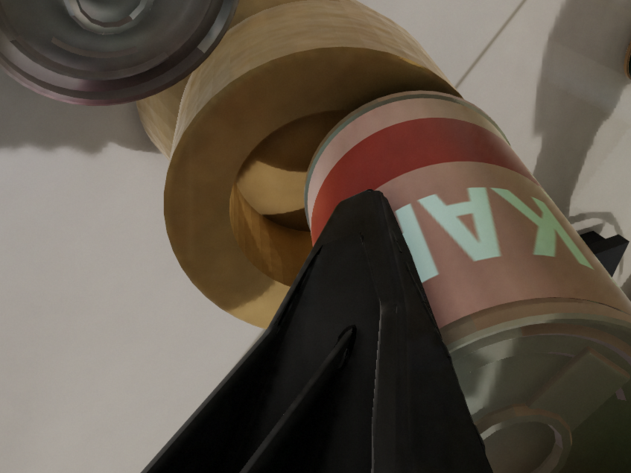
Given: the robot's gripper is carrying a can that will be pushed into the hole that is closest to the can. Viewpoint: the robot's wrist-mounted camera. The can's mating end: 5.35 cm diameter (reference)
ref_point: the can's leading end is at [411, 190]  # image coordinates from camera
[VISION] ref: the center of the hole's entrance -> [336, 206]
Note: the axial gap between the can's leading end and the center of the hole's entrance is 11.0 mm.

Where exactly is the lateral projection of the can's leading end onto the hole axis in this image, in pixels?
[342, 228]

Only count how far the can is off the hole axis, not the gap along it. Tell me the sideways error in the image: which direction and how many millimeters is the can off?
Right, 19.4 mm

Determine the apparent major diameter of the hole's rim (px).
211 px

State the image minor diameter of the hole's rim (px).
179 px

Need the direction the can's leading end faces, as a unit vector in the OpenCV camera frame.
[-0.18, -0.41, 0.89]

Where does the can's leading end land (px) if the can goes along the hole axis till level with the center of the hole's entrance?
[401, 169]

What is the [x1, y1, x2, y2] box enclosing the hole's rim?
[229, 110, 438, 292]

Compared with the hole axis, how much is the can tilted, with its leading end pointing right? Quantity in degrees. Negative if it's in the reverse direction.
1.3

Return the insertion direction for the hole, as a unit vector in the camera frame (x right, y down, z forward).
[-0.20, -0.41, 0.89]

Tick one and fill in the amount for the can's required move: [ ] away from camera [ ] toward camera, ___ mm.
Away from camera, 3.8 mm

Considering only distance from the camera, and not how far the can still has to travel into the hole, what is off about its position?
It is too close to the camera

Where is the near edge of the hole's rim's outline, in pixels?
[301, 116]

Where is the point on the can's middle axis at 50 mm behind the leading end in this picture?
[466, 322]

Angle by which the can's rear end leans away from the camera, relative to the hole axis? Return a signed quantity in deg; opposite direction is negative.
-0.6

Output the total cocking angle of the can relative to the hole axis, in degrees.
1.4°
